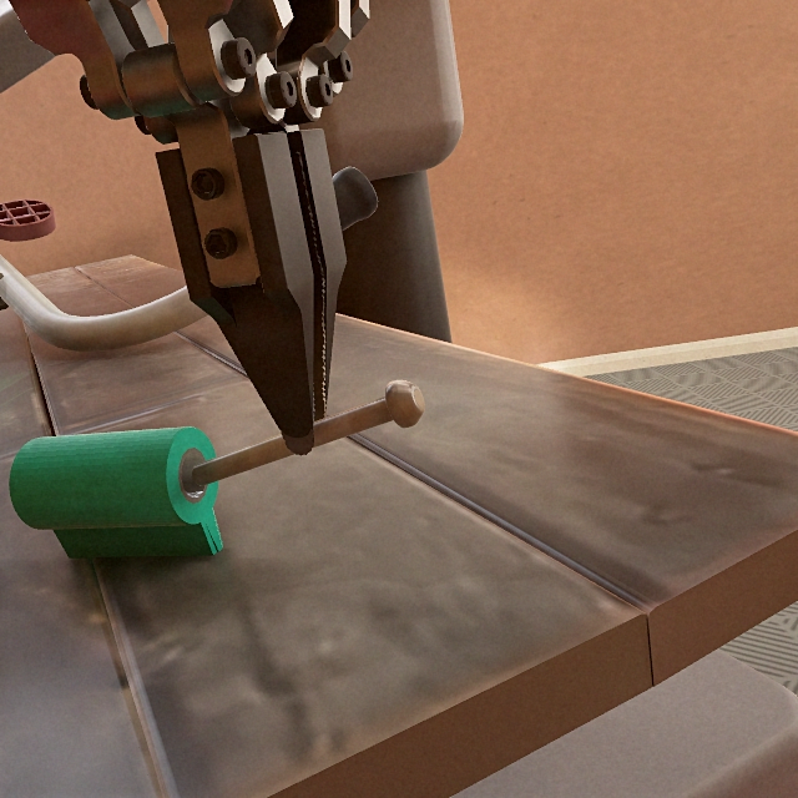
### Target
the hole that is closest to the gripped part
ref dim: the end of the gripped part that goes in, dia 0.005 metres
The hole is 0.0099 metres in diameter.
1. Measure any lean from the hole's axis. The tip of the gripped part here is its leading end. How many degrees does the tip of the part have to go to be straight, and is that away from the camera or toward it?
7°, toward the camera
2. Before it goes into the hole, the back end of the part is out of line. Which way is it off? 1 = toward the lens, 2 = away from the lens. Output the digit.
1
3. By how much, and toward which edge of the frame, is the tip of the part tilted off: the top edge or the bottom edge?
13° toward the bottom edge
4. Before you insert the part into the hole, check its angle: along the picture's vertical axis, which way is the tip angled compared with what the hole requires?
Down
